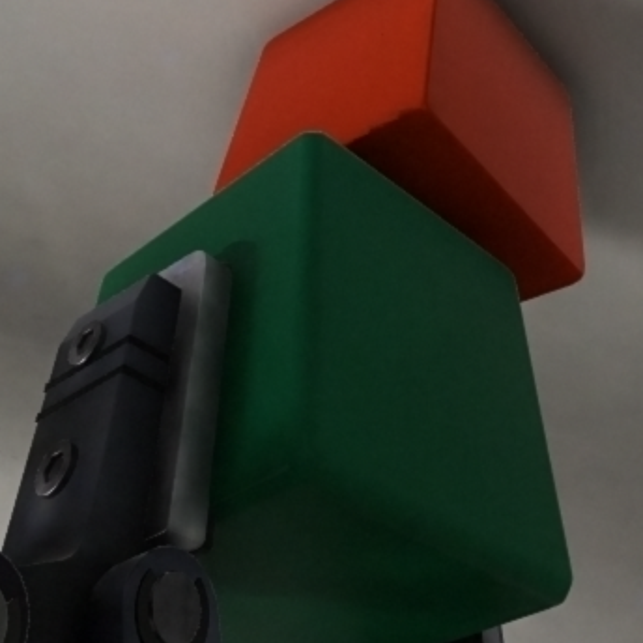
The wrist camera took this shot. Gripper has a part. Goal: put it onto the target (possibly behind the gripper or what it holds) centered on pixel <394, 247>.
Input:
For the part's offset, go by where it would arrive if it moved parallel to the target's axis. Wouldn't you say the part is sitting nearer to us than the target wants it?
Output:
Yes
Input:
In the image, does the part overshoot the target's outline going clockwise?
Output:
No.
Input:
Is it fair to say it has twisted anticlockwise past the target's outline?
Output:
Yes
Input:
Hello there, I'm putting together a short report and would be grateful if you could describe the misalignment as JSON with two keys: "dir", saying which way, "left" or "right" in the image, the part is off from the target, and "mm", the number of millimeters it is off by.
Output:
{"dir": "left", "mm": 13.8}
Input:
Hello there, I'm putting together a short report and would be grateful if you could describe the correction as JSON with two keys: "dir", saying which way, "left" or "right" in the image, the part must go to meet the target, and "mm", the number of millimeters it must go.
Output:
{"dir": "right", "mm": 13.8}
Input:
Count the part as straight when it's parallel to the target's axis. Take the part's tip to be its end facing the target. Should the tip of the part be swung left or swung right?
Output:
It should be swung right.
